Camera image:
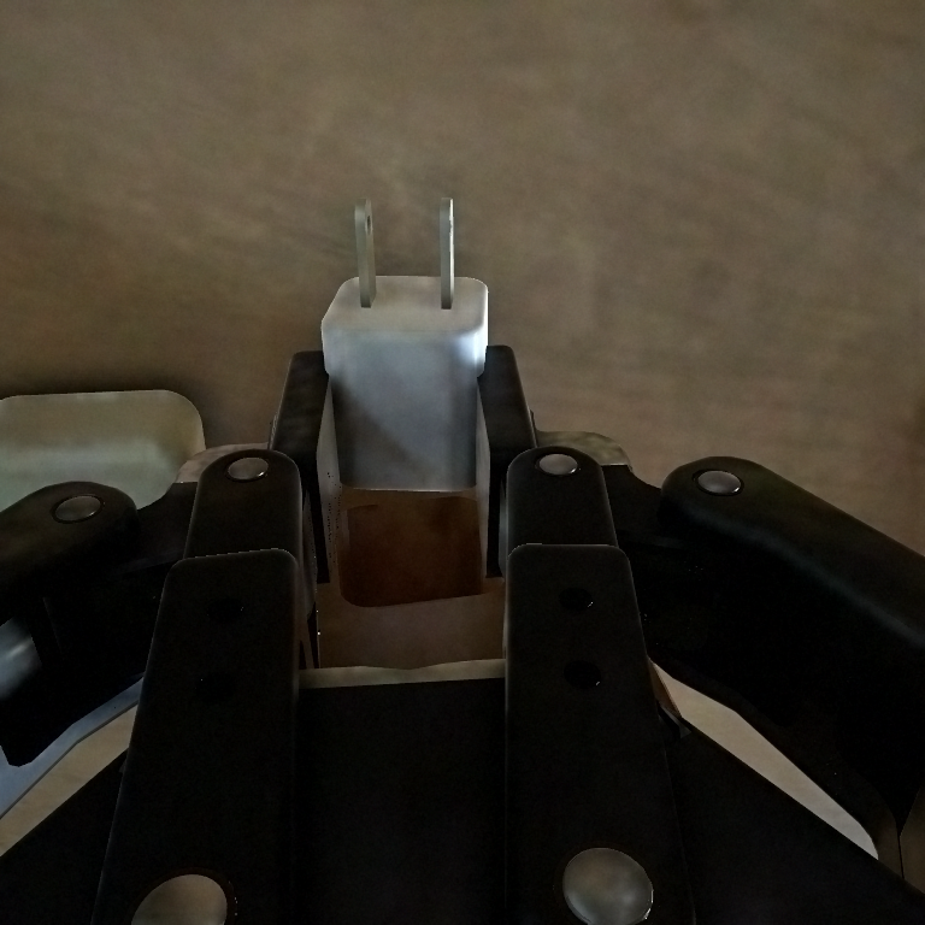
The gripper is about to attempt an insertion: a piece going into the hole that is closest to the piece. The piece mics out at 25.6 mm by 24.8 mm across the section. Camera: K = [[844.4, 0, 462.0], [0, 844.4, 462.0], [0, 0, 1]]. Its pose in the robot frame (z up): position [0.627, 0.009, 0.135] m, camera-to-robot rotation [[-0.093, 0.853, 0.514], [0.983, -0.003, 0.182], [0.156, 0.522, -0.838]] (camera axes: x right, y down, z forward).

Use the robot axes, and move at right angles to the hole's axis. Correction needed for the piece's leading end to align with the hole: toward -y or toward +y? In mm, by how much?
-y, 0.4 mm

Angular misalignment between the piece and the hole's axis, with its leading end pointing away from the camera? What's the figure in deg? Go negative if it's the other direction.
-0.8

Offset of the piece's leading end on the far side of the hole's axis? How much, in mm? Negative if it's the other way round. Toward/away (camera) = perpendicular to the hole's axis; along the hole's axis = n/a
2.6

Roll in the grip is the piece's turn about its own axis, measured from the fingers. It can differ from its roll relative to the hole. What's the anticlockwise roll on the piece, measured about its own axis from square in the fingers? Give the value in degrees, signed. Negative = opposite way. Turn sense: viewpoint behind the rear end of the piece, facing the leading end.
-6.9

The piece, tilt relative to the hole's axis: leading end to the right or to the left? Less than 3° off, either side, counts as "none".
none

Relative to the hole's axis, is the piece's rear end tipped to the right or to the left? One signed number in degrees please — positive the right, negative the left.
-0.3

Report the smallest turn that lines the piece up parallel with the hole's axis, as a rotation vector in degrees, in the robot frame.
[0, 1, 0]

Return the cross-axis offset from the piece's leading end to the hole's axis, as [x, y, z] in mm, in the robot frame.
[0.0, -0.4, 2.6]

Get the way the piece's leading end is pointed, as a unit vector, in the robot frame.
[1.00, 0.10, 0.01]

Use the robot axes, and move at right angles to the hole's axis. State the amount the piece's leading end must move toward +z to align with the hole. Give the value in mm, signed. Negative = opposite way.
2.6

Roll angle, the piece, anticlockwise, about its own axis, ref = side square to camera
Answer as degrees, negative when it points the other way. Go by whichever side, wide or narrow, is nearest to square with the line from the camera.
-7.4

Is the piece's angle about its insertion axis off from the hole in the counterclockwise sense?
No.

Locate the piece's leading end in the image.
(414, 453)

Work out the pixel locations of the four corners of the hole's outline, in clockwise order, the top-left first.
(331, 508), (478, 493), (513, 590), (341, 611)

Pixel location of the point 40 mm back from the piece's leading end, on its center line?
(405, 227)

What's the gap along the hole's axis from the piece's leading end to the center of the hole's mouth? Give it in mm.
18.6 mm

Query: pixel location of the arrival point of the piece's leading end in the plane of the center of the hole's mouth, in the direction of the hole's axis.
(417, 538)
